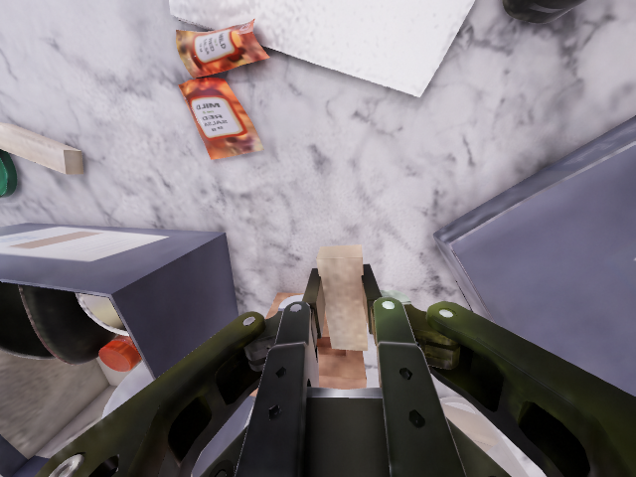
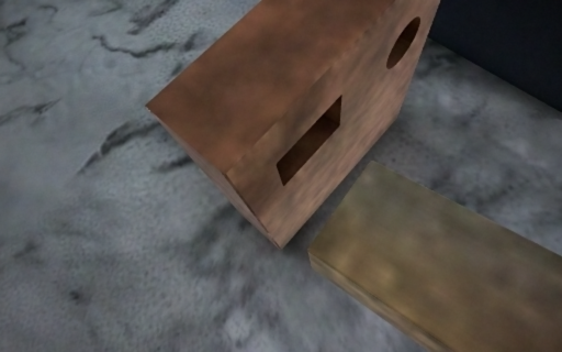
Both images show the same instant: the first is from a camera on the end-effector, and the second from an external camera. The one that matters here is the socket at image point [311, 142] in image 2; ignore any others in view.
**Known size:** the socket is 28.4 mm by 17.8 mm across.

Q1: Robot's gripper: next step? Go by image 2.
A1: Tilt the held block's back end 8 degrees toward the bottom of the picture and 3 degrees to the far side, pivoting on its leading end. Roll it 5 degrees counterclockwise, as seen from its back end. Move the held block 10.4 mm toward the top of the picture and 18.6 mm to the far side. Then push it straight in.
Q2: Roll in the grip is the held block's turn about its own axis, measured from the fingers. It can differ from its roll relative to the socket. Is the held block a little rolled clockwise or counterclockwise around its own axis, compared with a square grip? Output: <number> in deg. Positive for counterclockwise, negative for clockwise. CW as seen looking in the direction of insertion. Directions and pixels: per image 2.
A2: -5
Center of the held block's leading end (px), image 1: [349, 340]
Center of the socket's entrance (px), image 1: [329, 345]
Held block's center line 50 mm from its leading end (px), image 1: [343, 286]
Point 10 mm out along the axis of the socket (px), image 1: [329, 336]
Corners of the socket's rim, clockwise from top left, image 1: [314, 336], [346, 337], [347, 356], [312, 353]
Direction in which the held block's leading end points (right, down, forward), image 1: [0.15, 0.90, 0.41]
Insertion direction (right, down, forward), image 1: [0.03, 0.94, 0.34]
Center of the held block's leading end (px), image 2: [340, 215]
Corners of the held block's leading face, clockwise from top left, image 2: [371, 158], [366, 188], [310, 268], [306, 249]
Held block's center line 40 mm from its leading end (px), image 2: [529, 329]
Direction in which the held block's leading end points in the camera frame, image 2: [-0.79, -0.47, 0.40]
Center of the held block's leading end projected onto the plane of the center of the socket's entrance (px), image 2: [269, 158]
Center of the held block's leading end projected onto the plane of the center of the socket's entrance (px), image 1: [349, 363]
